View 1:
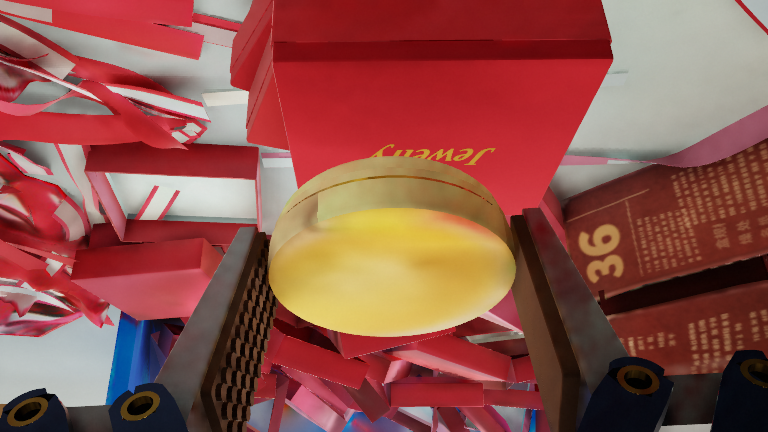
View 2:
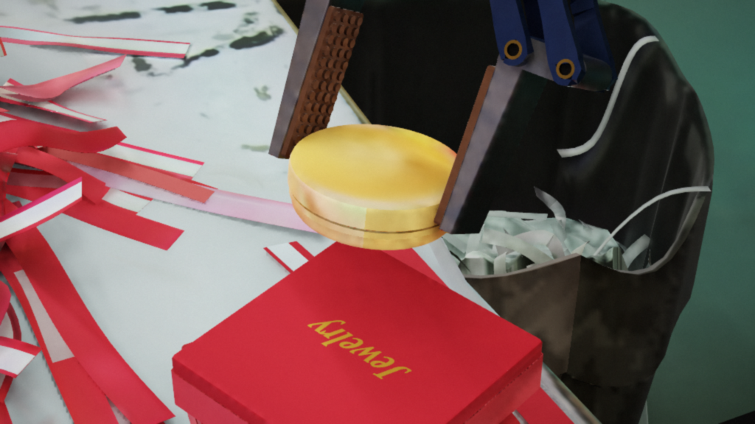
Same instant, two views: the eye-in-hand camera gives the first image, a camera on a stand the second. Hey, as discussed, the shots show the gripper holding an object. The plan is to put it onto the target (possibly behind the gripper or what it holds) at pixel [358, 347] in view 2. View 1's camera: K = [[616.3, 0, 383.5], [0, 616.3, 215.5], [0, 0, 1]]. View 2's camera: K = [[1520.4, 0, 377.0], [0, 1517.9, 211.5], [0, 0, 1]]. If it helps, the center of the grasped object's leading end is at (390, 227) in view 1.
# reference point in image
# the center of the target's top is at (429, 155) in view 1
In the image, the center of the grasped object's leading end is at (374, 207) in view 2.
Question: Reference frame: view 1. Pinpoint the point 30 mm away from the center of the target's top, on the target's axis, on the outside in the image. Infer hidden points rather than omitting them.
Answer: (436, 239)
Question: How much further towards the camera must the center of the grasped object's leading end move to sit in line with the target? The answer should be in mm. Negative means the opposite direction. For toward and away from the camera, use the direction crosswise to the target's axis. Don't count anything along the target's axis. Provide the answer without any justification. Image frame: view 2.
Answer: 29
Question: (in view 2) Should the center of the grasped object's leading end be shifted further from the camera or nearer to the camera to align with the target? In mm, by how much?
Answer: 29 mm nearer
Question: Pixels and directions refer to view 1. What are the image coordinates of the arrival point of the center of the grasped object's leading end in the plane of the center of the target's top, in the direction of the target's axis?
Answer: (385, 108)
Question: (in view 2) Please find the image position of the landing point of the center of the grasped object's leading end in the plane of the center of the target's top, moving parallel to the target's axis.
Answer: (374, 291)
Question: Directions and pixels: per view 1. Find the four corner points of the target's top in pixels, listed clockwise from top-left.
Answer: (269, 62), (617, 58), (534, 216), (303, 220)
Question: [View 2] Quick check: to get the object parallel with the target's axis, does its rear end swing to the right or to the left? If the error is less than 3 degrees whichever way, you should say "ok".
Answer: left
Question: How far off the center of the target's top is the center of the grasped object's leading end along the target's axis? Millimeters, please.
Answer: 38 mm
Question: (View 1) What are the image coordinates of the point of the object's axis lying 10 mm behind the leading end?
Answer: (391, 259)
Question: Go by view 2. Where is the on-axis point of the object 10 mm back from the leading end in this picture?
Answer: (377, 182)
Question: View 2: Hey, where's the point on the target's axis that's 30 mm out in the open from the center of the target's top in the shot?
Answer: (357, 280)
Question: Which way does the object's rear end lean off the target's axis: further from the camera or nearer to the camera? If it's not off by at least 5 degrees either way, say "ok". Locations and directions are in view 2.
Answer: further
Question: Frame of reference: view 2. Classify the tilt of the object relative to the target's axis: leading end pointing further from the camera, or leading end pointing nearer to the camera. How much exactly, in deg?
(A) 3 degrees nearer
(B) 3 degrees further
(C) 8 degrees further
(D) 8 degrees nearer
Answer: D
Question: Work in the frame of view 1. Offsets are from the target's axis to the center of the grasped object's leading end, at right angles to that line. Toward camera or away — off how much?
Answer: 26 mm toward the camera.
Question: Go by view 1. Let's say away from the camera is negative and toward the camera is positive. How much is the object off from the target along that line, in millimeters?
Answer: +26 mm
